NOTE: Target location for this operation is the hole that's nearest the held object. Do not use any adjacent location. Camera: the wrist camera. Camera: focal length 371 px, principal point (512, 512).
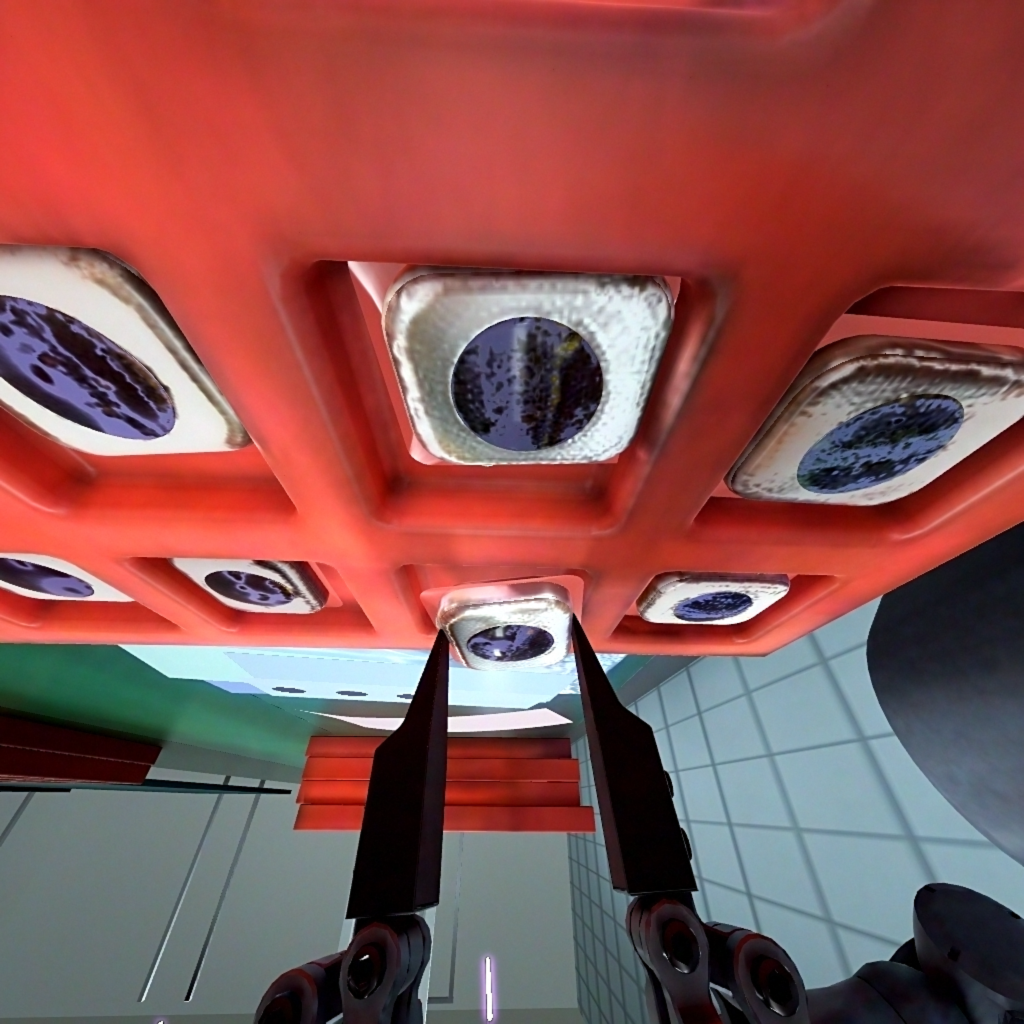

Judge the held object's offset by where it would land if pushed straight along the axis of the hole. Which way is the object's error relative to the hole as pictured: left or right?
Right

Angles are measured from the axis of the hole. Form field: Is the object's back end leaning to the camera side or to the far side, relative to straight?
The back end leans 5° to the camera side.

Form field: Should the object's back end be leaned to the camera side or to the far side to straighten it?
The back end should be leaned 5° to the far side.

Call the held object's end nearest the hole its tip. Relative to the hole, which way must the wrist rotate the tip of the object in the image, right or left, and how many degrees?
Right, 3 degrees

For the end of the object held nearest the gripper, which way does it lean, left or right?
right

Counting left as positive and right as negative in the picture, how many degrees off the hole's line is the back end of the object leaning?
-3°

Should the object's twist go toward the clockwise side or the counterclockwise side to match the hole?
clockwise

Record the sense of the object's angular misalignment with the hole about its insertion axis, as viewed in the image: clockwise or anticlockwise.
anticlockwise

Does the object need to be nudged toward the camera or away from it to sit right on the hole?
Away from it

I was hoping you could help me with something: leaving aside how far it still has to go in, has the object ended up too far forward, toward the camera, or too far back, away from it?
forward
